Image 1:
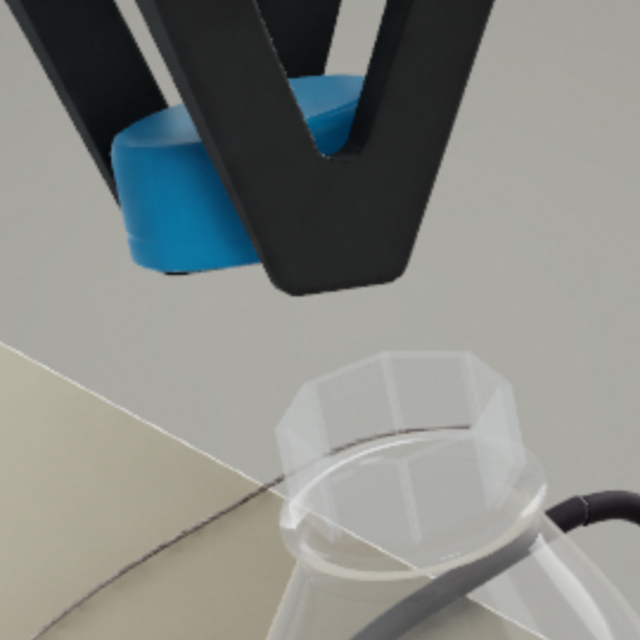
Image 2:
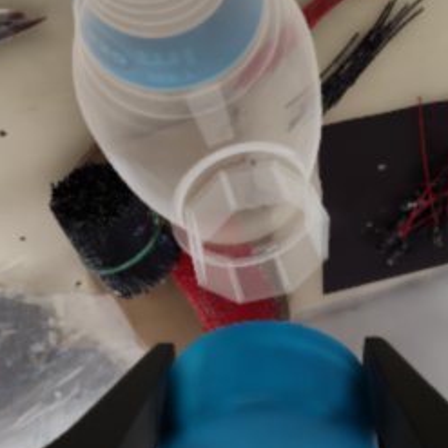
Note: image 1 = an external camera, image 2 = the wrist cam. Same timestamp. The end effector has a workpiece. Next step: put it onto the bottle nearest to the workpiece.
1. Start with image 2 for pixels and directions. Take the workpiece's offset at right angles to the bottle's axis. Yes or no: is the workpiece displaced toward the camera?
No
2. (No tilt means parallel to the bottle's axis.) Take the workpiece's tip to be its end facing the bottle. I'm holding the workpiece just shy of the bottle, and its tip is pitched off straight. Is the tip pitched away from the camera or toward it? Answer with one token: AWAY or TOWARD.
AWAY
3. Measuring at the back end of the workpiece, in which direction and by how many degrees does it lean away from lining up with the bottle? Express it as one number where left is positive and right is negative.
+13.3°
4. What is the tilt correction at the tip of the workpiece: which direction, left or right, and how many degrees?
Left, 13.3°
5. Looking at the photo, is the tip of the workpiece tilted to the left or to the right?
To the right.
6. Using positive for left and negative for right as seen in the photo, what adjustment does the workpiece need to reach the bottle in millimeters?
-7.2 mm
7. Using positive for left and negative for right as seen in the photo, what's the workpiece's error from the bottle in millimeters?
+7.2 mm
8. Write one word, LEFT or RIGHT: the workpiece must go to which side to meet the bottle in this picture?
RIGHT
